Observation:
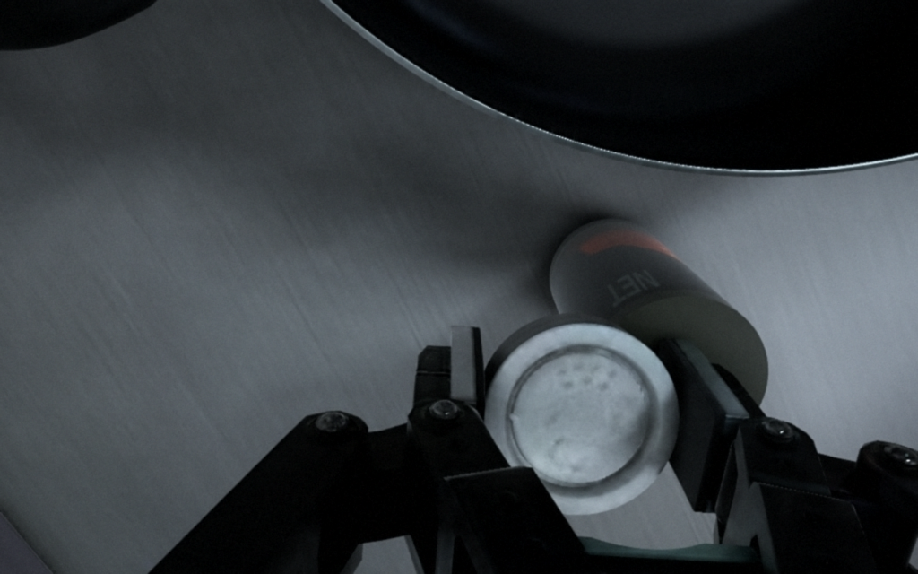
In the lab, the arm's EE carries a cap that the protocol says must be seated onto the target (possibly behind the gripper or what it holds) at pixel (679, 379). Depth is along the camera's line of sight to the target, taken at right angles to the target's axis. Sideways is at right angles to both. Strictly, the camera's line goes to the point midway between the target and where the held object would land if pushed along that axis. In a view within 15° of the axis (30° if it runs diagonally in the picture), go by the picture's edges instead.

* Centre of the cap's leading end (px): (568, 403)
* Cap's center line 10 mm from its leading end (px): (578, 417)
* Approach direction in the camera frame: [0.02, -0.29, 0.96]
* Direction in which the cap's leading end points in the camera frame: [-0.05, -0.14, 0.99]
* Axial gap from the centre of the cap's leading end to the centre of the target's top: 8.0 mm
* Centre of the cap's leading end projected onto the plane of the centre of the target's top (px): (564, 387)
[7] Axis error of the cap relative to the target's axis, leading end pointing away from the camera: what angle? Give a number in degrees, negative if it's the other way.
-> 6
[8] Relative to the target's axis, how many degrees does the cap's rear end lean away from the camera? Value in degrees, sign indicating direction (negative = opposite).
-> -6
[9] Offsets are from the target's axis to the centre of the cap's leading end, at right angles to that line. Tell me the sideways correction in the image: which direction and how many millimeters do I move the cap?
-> Right, 24.5 mm
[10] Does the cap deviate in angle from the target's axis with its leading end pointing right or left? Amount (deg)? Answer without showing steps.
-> Left, 7°
